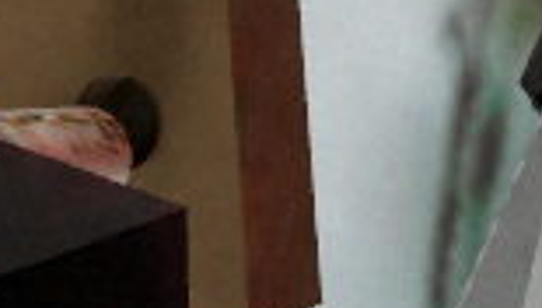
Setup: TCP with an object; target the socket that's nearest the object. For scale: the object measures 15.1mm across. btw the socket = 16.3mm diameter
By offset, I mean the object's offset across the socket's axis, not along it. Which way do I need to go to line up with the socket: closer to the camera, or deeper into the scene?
Deeper into the scene.

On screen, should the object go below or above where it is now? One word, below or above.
above

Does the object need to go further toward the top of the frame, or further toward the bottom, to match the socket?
Further toward the top
